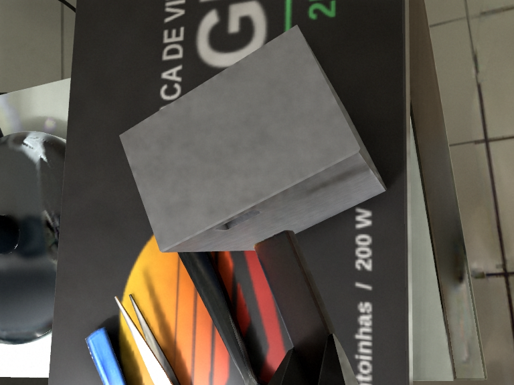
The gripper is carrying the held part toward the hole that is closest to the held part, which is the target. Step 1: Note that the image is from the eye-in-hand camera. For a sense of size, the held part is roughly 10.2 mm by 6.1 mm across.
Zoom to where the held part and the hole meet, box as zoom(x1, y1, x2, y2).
zoom(110, 105, 390, 385)
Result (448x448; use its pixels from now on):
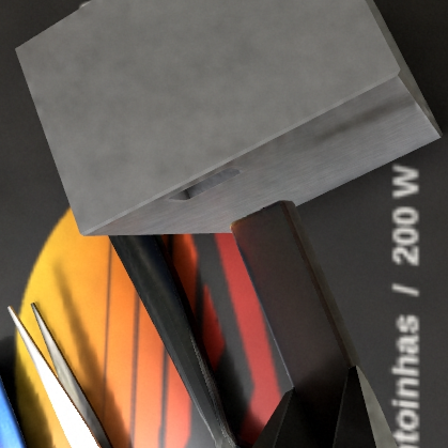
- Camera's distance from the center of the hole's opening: 11.8 cm
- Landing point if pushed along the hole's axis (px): x=241, y=166
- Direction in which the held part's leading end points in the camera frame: [-0.37, -0.90, 0.25]
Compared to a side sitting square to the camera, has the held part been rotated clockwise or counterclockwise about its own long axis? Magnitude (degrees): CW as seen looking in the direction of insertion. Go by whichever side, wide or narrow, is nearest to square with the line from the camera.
18° counterclockwise
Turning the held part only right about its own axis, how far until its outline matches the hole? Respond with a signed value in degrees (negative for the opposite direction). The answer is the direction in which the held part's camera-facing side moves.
2
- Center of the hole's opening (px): x=206, y=184
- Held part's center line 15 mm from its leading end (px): x=296, y=299
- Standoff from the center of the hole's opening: 8 mm
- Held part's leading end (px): x=260, y=211
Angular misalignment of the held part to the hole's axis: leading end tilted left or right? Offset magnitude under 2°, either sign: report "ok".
ok
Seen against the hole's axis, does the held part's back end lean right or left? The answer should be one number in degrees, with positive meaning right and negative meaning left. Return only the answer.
-1
